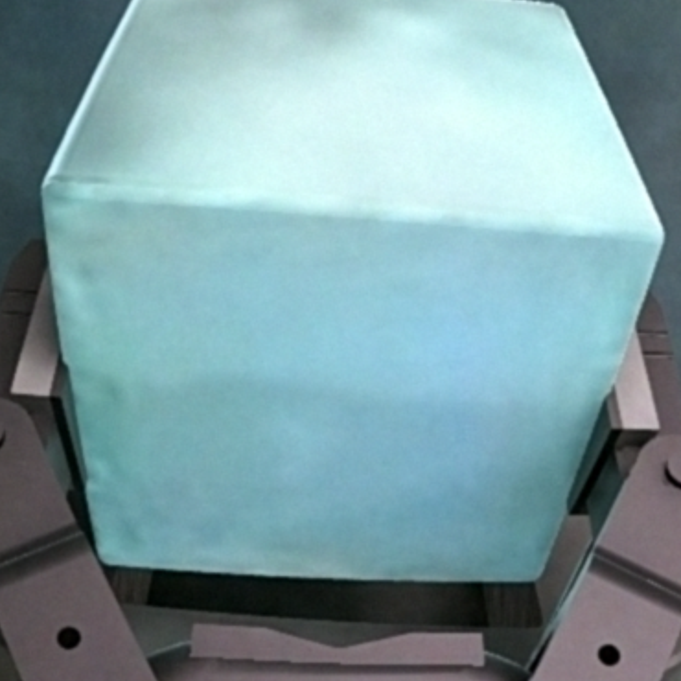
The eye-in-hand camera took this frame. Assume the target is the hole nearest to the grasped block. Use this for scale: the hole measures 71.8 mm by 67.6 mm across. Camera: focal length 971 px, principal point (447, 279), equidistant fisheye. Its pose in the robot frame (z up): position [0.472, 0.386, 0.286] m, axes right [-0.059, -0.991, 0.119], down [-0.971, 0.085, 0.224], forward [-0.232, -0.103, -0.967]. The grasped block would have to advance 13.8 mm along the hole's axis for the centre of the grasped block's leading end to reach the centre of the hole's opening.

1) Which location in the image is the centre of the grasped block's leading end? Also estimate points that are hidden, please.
(322, 426)

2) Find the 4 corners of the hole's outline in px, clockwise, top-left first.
(167, 374), (493, 400), (544, 628), (108, 601)

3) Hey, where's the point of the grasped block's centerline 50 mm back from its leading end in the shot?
(343, 196)

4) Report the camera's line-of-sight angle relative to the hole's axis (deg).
50°

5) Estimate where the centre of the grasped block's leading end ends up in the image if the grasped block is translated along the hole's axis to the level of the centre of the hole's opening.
(316, 485)

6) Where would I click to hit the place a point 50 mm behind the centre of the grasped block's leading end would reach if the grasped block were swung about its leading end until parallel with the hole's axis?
(348, 167)

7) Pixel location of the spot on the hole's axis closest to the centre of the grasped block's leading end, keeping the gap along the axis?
(335, 430)

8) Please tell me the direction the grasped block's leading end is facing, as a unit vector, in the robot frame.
[-0.89, 0.15, -0.44]

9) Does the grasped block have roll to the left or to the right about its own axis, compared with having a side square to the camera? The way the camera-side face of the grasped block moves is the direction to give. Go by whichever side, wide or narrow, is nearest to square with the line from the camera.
right

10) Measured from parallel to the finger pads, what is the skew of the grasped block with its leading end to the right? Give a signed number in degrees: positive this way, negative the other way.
0

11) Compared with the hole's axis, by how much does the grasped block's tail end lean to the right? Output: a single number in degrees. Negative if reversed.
0

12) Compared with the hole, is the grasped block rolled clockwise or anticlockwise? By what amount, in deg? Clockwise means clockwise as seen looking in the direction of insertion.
anticlockwise, 1°

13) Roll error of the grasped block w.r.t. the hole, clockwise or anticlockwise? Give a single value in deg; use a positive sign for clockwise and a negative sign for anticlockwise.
-1

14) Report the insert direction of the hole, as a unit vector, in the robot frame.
[-0.95, 0.17, -0.25]

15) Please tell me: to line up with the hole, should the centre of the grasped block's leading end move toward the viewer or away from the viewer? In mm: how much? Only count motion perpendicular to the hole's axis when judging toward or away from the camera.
toward, 0.6 mm

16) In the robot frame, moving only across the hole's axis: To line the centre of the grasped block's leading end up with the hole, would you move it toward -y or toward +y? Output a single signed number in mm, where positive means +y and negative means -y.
-2.4

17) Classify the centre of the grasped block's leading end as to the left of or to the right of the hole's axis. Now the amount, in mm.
left, 2.5 mm

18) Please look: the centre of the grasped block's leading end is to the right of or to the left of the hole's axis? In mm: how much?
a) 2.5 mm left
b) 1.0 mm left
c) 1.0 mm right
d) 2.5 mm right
a

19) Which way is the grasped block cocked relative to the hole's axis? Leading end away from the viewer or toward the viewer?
away

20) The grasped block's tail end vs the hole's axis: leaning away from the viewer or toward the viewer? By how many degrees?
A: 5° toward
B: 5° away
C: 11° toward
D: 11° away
C

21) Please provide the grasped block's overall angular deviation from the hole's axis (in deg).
11°
